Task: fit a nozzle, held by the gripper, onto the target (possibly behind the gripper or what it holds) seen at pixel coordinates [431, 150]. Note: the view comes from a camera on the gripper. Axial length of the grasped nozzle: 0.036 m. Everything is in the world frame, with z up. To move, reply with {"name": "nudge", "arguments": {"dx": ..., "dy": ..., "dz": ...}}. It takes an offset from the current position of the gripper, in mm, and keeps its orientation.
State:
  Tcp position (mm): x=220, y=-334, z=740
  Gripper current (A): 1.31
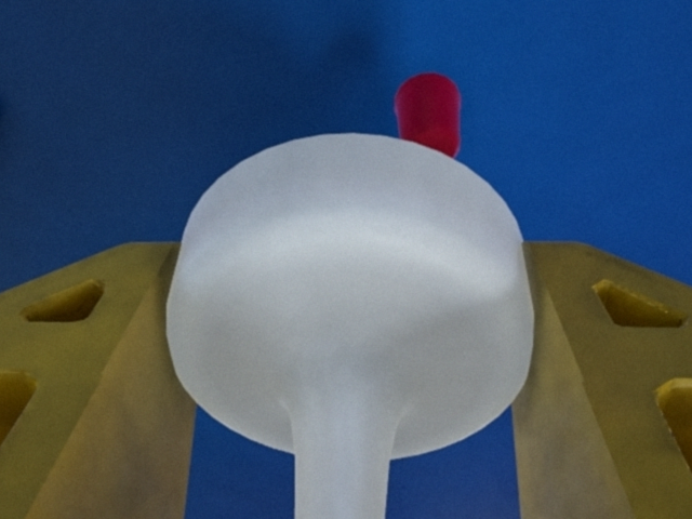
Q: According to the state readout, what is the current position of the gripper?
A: x=220, y=-334, z=740
